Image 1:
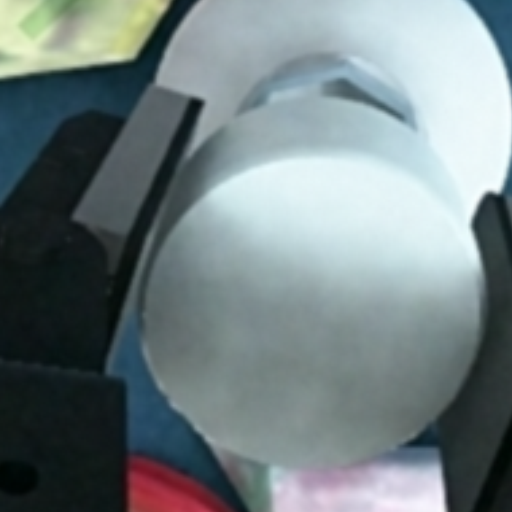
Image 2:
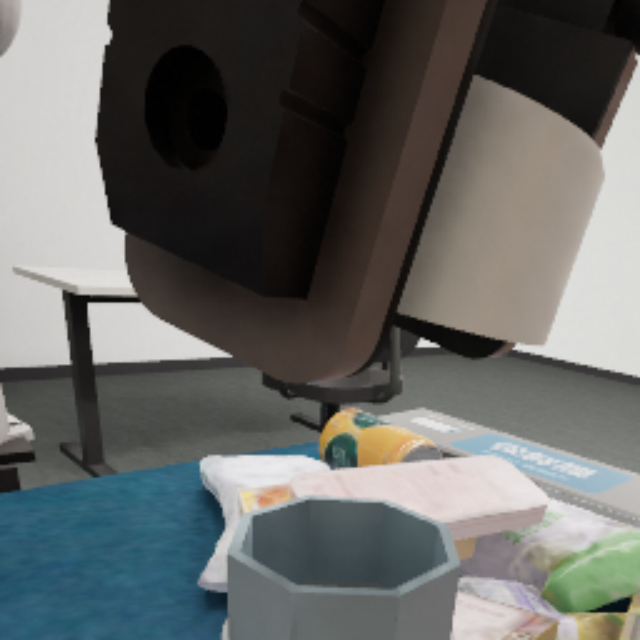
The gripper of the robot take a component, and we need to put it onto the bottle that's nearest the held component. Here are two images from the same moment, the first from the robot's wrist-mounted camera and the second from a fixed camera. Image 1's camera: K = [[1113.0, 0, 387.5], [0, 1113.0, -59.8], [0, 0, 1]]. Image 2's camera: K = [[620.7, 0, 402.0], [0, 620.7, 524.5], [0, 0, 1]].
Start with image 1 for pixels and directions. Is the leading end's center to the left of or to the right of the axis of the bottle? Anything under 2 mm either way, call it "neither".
neither

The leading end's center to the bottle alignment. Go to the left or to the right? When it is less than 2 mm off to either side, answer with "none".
none

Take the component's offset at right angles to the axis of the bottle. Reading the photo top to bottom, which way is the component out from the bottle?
Toward the bottom

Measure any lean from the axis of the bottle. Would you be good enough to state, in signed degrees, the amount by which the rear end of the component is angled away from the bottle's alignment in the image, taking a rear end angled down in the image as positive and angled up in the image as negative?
+10.6°

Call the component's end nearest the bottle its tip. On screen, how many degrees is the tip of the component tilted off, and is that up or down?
10.6°, up
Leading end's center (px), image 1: [314, 244]
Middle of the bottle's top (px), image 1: [326, 171]
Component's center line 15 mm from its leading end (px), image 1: [313, 307]
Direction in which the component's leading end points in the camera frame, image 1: [-0.05, -0.16, 0.98]
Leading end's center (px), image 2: [387, 293]
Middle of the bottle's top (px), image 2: [346, 537]
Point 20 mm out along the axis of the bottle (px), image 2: [356, 383]
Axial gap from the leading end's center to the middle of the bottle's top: 30.2 mm
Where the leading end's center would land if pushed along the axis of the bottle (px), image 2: [367, 542]
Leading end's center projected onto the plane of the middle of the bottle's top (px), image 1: [322, 191]

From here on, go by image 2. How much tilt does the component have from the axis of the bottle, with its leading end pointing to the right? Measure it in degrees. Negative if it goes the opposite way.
-10.7
